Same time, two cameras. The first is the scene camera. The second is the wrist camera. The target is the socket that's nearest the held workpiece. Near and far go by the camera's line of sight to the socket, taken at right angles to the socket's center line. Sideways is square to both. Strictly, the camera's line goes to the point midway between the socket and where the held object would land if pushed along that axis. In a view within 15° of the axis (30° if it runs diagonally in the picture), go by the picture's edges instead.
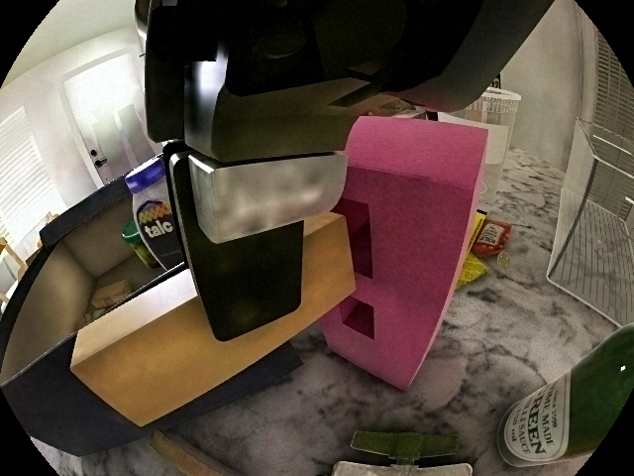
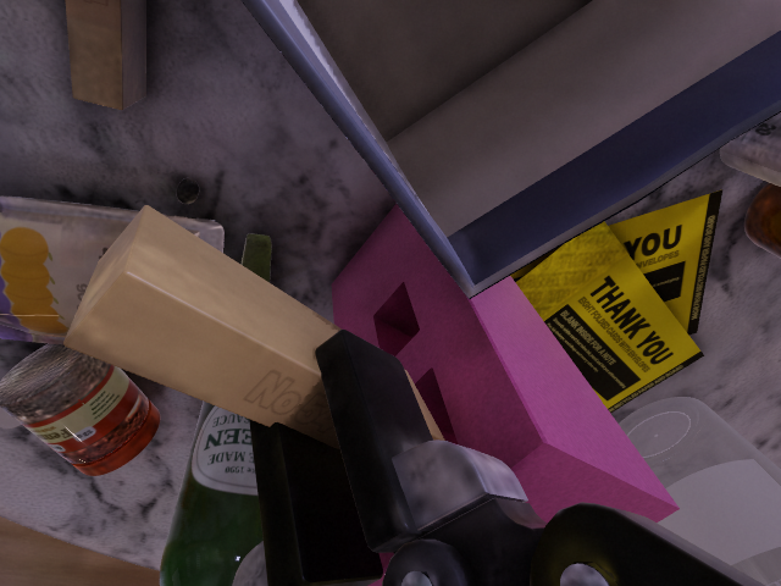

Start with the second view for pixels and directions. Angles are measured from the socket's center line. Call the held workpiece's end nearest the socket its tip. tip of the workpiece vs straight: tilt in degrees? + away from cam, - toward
+11°
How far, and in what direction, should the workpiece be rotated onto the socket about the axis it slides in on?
8 degrees clockwise
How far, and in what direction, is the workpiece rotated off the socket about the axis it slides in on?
8 degrees counterclockwise
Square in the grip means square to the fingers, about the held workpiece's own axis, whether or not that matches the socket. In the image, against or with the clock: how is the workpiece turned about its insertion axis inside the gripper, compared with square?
against the clock
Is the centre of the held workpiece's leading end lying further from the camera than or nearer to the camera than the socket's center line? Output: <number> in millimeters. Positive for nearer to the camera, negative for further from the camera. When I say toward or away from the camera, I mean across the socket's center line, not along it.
-0.1
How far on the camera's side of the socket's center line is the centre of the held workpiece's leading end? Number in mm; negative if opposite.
-0.1
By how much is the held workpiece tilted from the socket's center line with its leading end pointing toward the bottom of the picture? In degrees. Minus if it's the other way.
3
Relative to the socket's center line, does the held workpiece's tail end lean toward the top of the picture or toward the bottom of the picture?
Up
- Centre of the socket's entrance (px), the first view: (345, 237)
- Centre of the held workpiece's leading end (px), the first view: (334, 248)
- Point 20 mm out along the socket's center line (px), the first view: (303, 280)
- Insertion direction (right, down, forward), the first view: [0.62, -0.58, 0.53]
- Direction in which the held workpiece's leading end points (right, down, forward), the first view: [0.76, -0.43, 0.49]
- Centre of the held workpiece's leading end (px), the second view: (405, 421)
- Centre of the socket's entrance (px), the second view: (421, 428)
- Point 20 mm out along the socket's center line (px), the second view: (360, 402)
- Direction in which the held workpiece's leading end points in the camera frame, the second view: [0.64, 0.50, 0.59]
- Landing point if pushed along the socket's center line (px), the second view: (421, 428)
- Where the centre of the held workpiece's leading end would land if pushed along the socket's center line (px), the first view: (345, 237)
